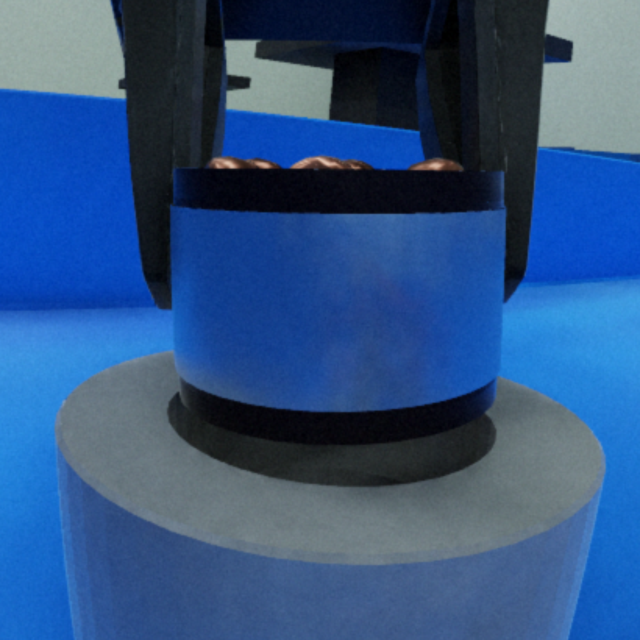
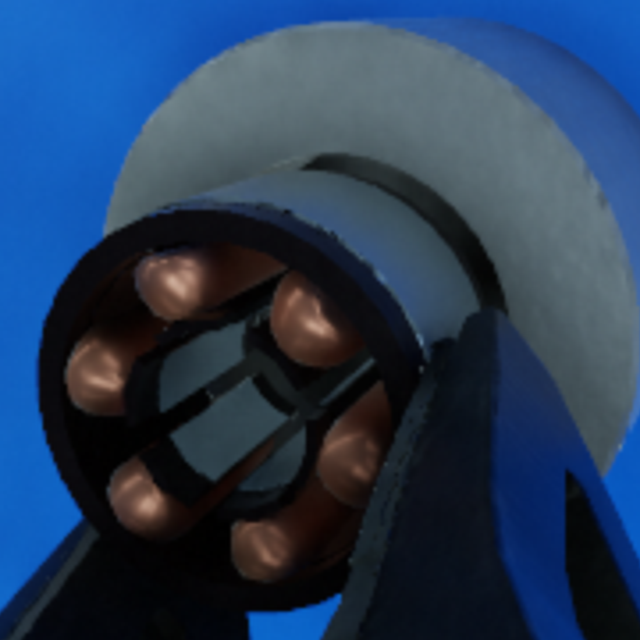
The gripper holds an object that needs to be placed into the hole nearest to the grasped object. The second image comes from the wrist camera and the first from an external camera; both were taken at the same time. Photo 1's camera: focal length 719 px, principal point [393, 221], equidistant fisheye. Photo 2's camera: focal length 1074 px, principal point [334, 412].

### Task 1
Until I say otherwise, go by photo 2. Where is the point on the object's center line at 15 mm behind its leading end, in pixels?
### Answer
[263, 389]
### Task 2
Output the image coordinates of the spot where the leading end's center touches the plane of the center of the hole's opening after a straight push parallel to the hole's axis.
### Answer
[336, 336]
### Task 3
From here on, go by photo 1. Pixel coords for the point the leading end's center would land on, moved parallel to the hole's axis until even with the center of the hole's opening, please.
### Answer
[335, 413]
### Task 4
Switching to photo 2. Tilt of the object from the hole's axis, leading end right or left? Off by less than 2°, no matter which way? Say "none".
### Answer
left
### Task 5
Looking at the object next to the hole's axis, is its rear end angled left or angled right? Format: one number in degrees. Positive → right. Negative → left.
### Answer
4
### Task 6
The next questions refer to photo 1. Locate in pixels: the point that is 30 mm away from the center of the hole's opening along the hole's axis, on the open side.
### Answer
[354, 143]
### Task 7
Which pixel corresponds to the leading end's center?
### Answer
[337, 386]
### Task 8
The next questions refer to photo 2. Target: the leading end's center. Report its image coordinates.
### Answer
[323, 344]
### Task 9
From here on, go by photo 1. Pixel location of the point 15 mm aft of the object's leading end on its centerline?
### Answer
[338, 252]
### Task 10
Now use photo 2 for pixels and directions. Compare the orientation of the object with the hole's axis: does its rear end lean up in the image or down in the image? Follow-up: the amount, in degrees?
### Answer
1° up
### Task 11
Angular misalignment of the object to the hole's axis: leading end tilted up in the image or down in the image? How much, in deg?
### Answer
1° down
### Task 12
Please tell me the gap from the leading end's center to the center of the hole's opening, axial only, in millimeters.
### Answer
3.2
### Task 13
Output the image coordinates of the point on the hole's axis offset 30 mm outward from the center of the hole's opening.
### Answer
[183, 434]
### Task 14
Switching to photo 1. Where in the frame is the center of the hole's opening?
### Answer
[332, 413]
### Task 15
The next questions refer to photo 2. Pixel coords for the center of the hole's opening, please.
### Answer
[339, 333]
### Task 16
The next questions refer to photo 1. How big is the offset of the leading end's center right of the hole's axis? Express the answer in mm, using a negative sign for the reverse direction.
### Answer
0.4
